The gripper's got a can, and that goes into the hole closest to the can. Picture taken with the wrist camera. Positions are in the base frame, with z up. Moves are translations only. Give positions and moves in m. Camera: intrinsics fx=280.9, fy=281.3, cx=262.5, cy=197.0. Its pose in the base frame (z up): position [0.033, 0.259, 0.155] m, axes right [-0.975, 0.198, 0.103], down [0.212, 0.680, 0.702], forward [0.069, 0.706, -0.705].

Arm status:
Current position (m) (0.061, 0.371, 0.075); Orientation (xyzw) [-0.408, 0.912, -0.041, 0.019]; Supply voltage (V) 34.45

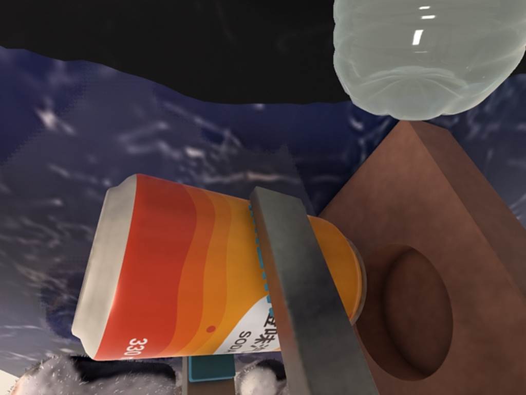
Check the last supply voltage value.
34.45 V
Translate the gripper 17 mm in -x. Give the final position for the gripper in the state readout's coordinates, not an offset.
(0.044, 0.371, 0.075)
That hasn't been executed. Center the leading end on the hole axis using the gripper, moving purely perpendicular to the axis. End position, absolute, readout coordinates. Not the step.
(0.057, 0.365, 0.091)
